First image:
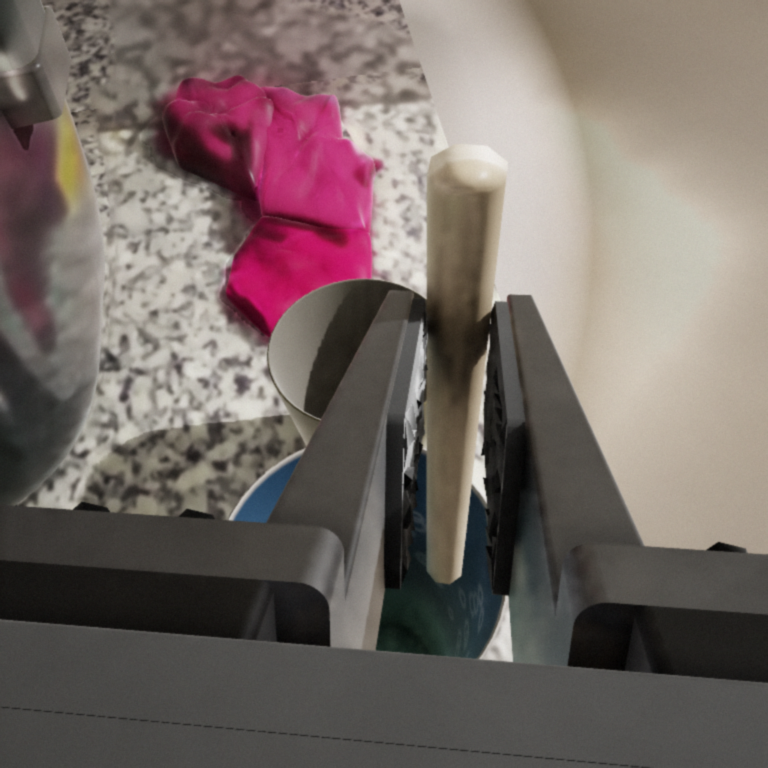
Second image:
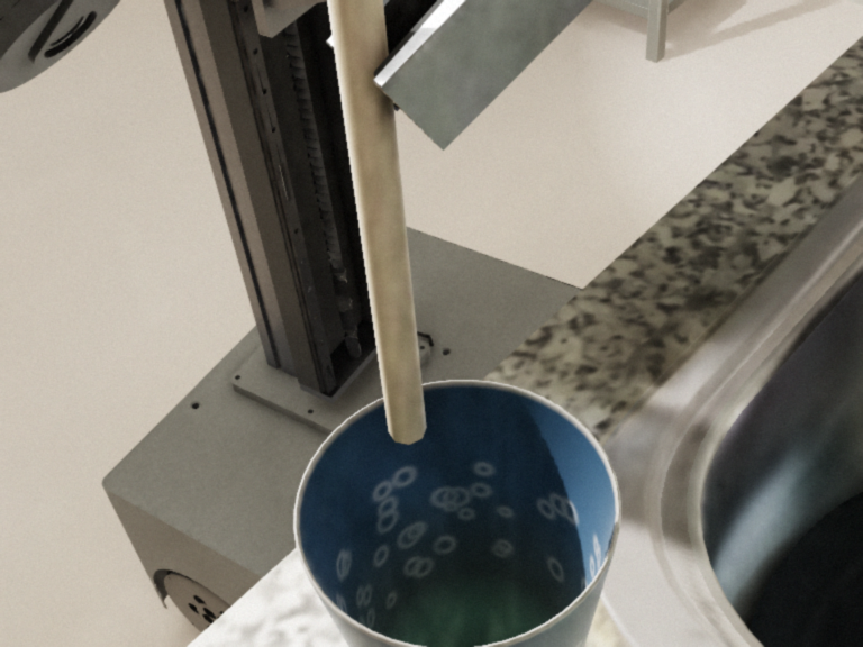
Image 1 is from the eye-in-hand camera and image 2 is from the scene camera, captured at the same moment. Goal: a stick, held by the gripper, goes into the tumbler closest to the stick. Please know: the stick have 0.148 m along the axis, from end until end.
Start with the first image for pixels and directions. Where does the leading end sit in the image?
[444, 566]

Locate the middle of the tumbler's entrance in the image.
[359, 563]

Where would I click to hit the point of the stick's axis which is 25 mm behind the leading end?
[446, 533]

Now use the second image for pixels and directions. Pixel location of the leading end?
[407, 429]

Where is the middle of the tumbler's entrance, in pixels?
[455, 501]

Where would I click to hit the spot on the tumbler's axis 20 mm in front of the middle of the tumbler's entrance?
[450, 457]

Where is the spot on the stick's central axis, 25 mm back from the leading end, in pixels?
[400, 371]

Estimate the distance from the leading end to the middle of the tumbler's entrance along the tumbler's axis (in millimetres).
5

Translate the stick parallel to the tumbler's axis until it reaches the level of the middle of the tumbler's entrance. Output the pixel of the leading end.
[409, 441]

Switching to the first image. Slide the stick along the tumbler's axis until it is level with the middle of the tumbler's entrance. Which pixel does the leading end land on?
[444, 572]

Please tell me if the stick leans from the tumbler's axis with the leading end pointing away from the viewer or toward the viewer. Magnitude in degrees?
1° away

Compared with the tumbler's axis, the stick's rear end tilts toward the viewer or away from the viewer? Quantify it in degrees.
1° toward

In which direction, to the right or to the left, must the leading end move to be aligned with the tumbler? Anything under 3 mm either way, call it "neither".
Left

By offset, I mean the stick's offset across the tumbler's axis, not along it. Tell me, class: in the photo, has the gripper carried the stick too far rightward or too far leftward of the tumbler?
It has carried it too far rightward.

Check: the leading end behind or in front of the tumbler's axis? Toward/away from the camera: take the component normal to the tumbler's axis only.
In front

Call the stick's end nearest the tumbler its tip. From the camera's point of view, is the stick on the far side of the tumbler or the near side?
The near side

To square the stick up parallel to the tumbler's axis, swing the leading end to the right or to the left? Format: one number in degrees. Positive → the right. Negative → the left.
-1
